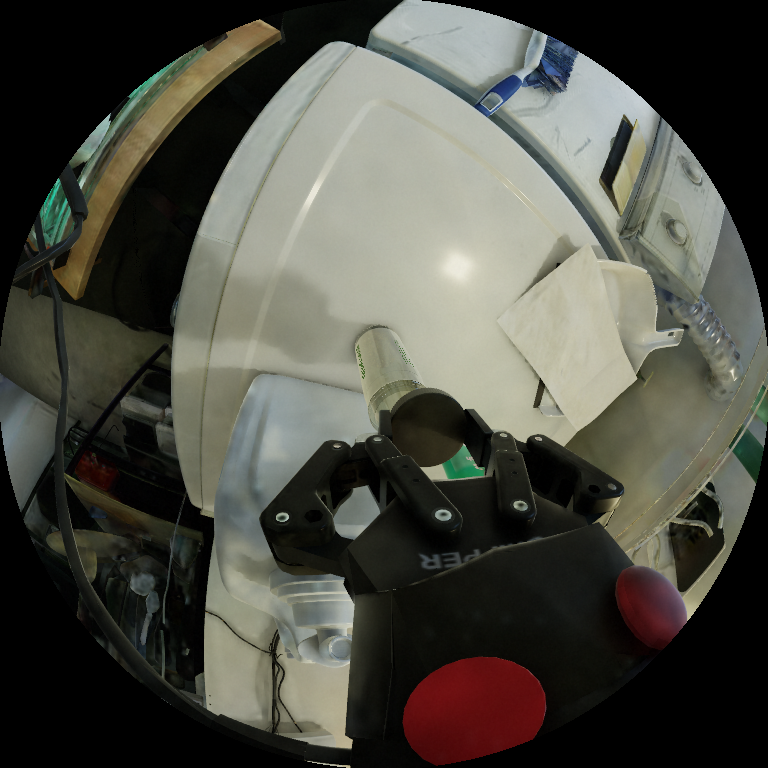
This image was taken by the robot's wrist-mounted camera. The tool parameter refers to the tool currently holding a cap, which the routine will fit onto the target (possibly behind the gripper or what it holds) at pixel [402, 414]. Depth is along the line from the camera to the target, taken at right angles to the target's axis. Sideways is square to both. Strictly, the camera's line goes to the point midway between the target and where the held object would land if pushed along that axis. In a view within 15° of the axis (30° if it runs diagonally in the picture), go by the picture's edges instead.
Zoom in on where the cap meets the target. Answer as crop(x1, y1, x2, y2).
crop(320, 340, 490, 510)
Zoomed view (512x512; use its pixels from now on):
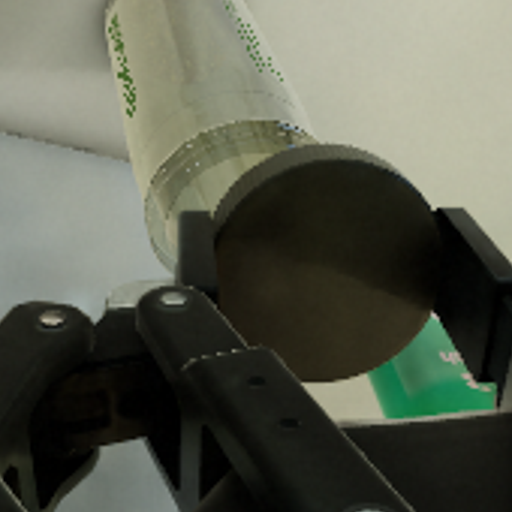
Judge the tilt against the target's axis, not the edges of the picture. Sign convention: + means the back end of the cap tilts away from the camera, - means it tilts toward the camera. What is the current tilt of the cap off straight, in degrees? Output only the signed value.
-23
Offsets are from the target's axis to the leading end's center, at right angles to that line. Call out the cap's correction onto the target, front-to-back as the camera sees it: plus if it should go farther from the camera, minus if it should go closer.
-4.8 mm
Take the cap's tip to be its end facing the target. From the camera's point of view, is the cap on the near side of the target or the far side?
The far side.
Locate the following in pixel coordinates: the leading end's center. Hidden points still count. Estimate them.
(318,255)
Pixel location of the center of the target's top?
(249,224)
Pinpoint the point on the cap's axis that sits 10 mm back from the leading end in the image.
(327,273)
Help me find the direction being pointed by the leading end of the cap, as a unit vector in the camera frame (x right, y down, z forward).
[-0.04, -0.22, 0.97]
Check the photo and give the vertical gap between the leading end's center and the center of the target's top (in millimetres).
12.6 mm
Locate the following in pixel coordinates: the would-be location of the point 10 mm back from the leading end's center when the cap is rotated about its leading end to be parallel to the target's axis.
(332,287)
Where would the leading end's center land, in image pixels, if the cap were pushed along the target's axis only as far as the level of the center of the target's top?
(302,218)
